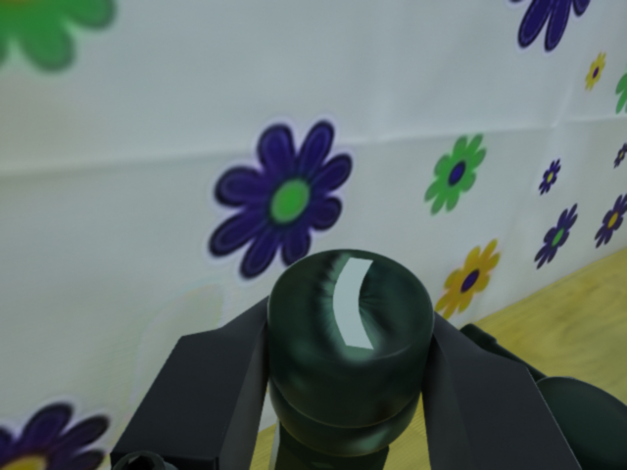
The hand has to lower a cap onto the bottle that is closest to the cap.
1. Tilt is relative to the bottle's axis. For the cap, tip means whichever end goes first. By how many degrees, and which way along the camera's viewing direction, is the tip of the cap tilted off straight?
13° away from the camera
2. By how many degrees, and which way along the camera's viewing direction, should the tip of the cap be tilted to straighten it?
13° toward the camera
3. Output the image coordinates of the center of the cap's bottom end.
(342, 390)
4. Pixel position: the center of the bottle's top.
(332, 427)
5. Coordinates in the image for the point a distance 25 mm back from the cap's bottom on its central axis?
(350, 312)
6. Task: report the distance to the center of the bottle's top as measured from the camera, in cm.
12.5 cm
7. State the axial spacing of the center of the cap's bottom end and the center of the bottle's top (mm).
11 mm
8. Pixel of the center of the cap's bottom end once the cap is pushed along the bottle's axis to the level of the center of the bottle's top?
(333, 428)
